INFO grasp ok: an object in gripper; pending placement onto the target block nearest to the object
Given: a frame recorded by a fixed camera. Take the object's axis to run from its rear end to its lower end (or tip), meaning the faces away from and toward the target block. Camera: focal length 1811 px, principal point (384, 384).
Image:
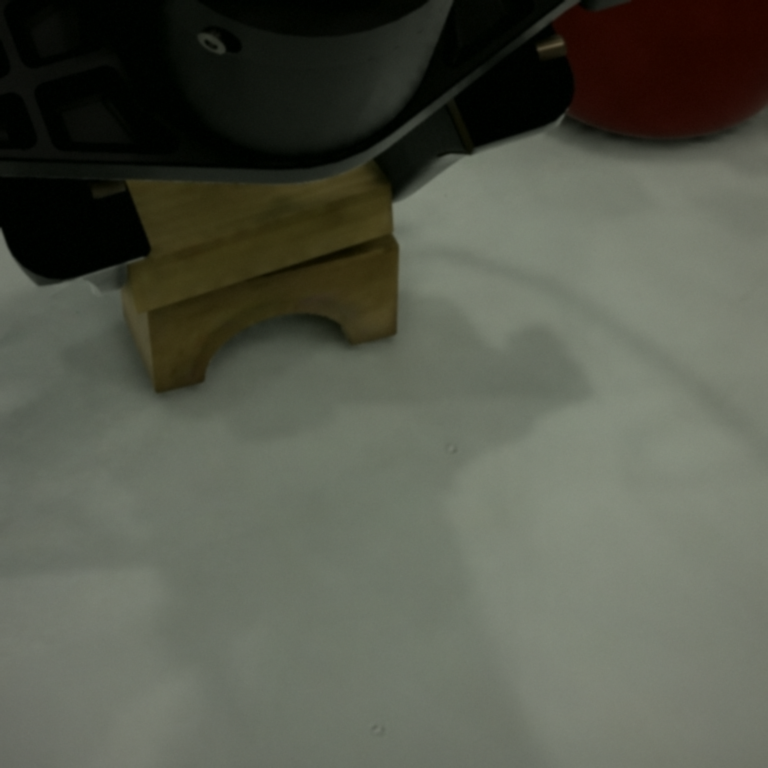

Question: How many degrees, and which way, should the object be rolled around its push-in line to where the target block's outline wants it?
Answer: 3° clockwise.
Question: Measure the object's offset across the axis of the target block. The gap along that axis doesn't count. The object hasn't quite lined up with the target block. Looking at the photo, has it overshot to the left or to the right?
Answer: It has overshot to the left.
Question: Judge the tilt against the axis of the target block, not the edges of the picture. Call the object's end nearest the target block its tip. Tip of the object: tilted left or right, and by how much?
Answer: Right by 4°
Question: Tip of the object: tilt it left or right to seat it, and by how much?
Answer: Left by 4°
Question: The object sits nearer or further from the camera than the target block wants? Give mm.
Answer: Nearer, 6.6 mm.
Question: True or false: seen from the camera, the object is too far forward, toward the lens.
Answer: True
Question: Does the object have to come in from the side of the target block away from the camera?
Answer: No
